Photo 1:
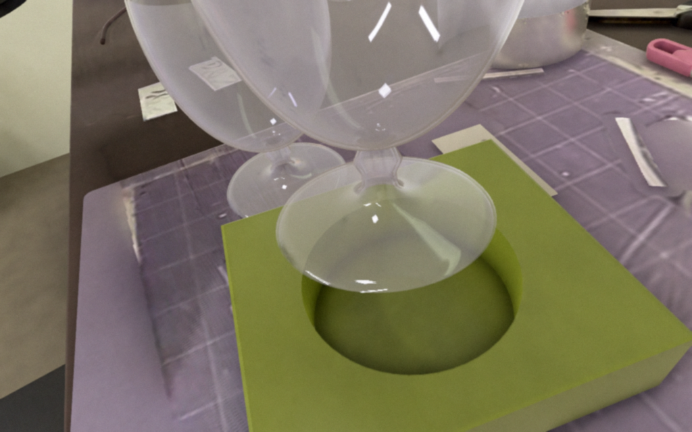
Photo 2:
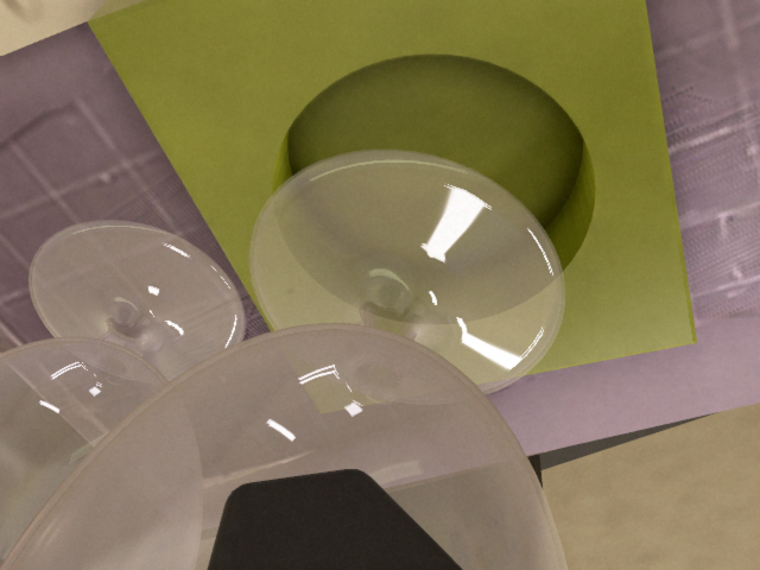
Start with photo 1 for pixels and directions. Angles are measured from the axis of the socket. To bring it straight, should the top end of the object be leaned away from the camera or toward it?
Lean it 8 degrees toward the camera.
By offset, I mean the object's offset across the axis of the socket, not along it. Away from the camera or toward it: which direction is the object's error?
Away from the camera.
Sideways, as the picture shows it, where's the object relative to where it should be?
Too far left
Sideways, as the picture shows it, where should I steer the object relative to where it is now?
Further right
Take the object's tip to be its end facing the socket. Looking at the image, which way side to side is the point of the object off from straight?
Left
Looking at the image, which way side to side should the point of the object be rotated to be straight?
Right
